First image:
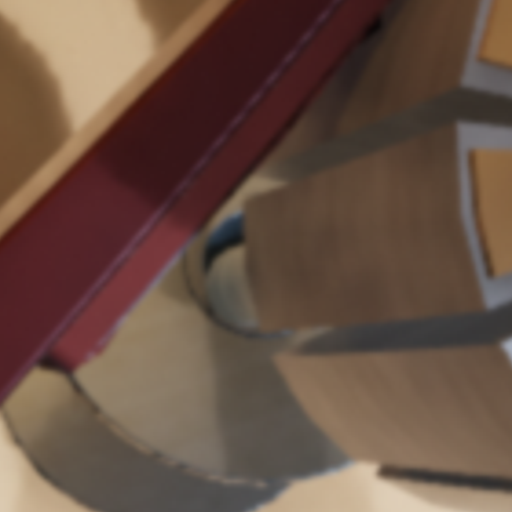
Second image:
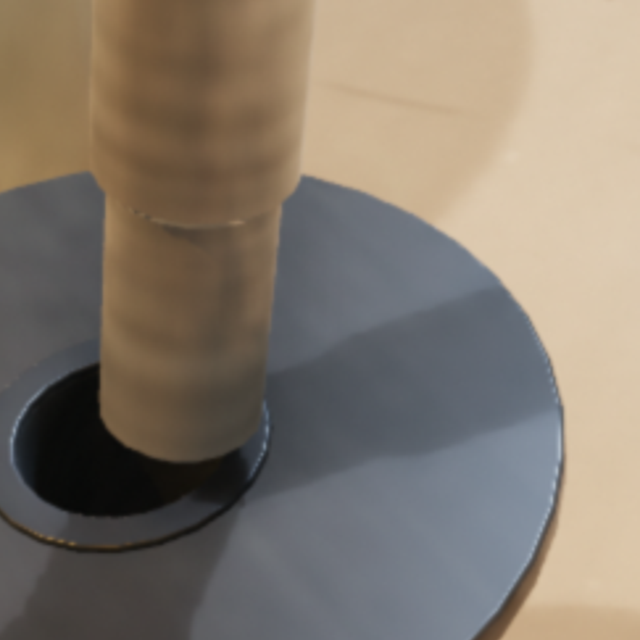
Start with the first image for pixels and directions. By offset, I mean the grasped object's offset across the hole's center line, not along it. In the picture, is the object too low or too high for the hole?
It's too low in the picture.
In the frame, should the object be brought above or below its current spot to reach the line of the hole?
Above
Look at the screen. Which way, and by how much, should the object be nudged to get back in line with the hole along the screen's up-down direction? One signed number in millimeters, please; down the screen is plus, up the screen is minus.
-3.9 mm
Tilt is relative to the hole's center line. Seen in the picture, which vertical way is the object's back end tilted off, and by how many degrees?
Down, 10°
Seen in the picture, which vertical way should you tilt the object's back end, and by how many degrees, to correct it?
Up, 10°
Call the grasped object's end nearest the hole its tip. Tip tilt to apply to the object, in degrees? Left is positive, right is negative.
-4°
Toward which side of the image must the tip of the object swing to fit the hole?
Right
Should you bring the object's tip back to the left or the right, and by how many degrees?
The right, 4°
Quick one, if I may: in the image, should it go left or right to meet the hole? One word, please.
right
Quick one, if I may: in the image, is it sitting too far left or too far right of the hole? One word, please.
left
